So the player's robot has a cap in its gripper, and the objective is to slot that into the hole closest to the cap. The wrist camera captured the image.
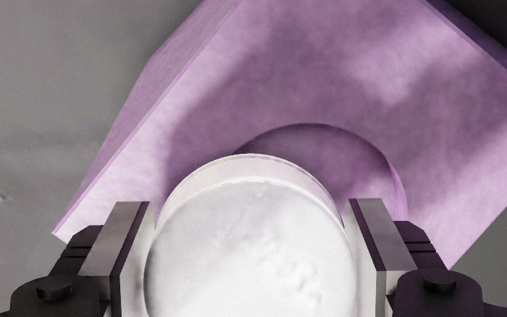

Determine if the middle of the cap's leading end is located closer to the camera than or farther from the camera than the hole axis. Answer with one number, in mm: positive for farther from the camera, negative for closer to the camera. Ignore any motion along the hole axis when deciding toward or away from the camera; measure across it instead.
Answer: 1.2
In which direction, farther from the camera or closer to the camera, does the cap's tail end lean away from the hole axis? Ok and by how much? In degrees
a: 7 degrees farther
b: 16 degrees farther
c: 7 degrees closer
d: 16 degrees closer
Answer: c
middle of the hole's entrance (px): (305, 223)
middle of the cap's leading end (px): (249, 248)
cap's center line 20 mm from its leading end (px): (250, 279)
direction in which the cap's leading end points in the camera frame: [-0.04, -0.09, 1.00]
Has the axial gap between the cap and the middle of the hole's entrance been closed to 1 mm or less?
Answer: no
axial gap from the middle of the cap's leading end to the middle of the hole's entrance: 6.3 mm
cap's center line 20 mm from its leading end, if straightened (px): (252, 293)
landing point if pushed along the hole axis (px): (248, 237)
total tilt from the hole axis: 7 degrees
